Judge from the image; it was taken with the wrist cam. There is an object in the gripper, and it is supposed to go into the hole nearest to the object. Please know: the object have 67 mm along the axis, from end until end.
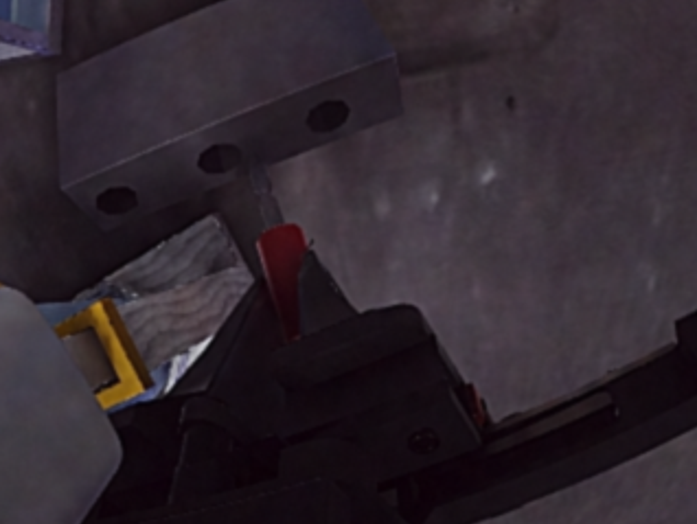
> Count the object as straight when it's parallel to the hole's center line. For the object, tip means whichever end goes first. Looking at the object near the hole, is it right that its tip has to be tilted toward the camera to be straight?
No
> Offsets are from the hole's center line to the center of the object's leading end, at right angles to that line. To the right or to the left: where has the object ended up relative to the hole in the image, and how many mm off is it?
To the right, 11.4 mm
